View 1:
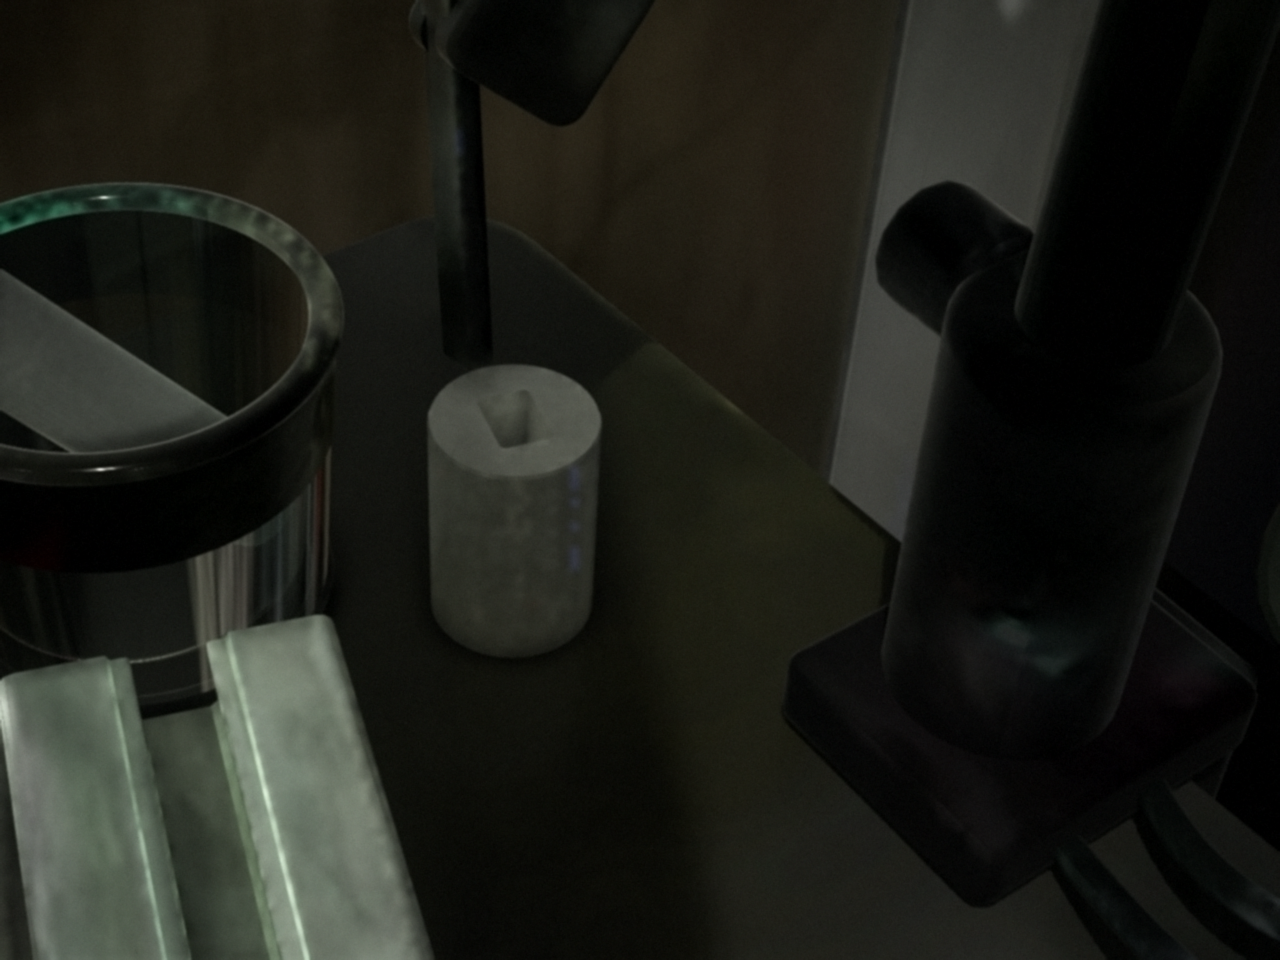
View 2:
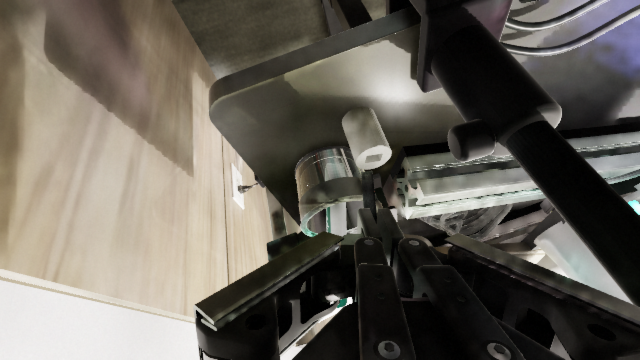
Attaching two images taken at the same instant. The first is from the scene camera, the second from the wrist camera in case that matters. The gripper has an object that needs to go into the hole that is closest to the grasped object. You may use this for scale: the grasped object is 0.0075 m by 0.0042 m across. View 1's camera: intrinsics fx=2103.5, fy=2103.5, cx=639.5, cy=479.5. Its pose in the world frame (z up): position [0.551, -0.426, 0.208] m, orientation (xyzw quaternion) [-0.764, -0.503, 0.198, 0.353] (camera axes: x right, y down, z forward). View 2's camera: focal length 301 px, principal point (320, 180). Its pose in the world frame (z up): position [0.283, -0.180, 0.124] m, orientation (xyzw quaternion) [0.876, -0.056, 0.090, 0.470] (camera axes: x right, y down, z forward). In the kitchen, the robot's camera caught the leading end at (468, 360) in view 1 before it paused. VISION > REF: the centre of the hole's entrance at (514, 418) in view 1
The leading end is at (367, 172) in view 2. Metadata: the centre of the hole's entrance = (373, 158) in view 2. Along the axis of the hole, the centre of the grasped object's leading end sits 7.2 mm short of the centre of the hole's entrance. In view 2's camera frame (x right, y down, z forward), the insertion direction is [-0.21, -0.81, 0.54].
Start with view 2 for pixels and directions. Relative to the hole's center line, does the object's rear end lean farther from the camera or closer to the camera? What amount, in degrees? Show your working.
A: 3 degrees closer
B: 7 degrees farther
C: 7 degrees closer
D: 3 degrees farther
Leading end at (367, 172)
20 mm back along its center line: (369, 198)
If it were straight, that would be at (376, 198)
The difference has a component of 1.7 px closer to the camera
At about 0.73 px/mm, that's 1.7 / 0.73 = 2.3 mm
Its rear end leans asin(2.3 / 20) = 7° that way, so its leading end points farther from the camera
Answer: C

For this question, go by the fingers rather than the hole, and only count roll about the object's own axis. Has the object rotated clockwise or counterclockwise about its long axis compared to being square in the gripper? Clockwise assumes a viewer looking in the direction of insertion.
counterclockwise

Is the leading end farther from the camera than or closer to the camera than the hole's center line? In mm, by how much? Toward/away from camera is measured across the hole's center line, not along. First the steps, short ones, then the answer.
View 2: leading end at (367, 172), hole at (373, 158)
View 1: leading end at (468, 360), hole at (514, 418)
Let g be the gap along the axis, d the offset away from view 2's camera, and s the offset to the right in view 2
s ≈ -7.4 mm
In view 2 it looks 7.2 mm out along the axis: 0.83 g + 0.55 d + 0.01 s = 7.2
In view 1 it looks 8.1 mm out along the axis: 0.76 g - 0.43 d - 0.49 s = 8.1
Solving: g = 7.2 mm, d = 2.3 mm
Answer: 2.3 mm farther

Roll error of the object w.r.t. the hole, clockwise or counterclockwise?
counterclockwise
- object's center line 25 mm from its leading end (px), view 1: (458, 193)
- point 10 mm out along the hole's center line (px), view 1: (515, 364)
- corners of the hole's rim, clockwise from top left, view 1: (475, 400), (527, 388), (554, 437), (501, 449)
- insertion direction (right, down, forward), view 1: [-0.05, 0.74, 0.67]
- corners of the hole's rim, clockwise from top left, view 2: (366, 155), (382, 153), (380, 160), (364, 163)
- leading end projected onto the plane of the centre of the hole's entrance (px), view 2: (363, 164)
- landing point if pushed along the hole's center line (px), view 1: (468, 399)

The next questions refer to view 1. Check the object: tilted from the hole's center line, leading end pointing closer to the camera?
yes
